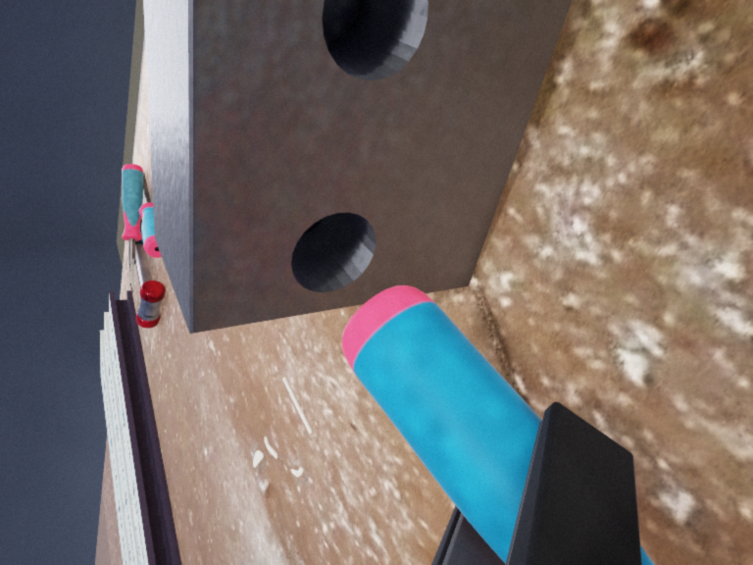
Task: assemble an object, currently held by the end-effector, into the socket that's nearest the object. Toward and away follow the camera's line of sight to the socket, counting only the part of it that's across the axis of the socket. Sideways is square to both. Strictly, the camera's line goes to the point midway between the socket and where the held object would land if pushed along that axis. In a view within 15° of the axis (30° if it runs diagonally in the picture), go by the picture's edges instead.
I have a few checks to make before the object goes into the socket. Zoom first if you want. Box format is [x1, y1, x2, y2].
[180, 135, 610, 565]
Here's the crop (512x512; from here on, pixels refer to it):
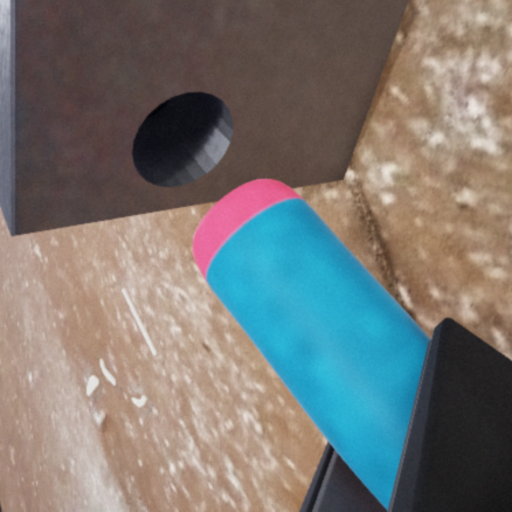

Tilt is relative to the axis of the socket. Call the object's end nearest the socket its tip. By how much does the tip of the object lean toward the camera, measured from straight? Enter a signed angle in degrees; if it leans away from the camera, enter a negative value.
15.1°

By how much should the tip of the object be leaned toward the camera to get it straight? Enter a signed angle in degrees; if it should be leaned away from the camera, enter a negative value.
-15.1°

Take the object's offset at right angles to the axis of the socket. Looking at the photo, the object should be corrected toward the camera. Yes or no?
Yes

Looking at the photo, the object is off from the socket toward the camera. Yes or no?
No

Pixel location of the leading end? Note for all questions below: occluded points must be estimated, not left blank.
x=233, y=214

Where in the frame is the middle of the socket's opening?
x=184, y=141

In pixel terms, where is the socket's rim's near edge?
x=156, y=106

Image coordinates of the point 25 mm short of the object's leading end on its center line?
x=295, y=288

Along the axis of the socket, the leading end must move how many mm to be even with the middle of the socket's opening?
32 mm

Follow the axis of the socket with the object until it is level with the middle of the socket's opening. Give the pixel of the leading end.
x=180, y=147
